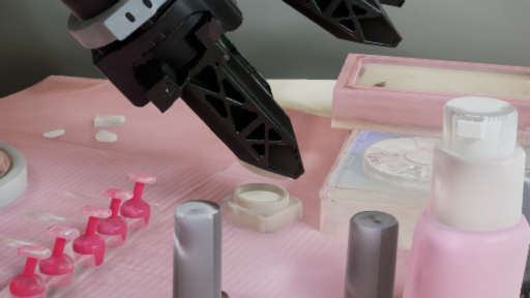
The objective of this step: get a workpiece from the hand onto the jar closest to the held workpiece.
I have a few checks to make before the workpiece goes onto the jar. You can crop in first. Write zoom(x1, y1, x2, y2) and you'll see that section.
zoom(210, 110, 320, 220)
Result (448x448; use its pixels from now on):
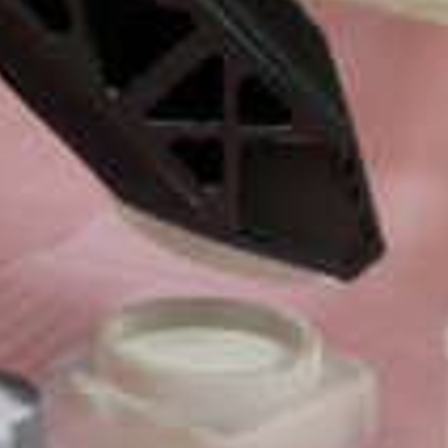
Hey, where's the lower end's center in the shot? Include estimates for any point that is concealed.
(233, 223)
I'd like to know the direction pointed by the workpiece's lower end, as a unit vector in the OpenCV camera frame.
[-0.26, 0.90, 0.35]
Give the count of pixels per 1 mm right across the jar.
8.8
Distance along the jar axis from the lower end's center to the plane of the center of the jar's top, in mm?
10.4 mm
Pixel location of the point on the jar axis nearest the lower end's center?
(213, 249)
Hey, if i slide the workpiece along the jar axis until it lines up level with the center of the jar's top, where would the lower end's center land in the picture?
(230, 308)
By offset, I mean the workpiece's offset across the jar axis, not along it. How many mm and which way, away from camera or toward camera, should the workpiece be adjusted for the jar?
8.5 mm toward the camera.
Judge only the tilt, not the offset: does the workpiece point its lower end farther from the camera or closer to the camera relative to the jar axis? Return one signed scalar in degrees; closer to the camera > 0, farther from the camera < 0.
-1
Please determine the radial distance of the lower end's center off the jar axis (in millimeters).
8.8 mm
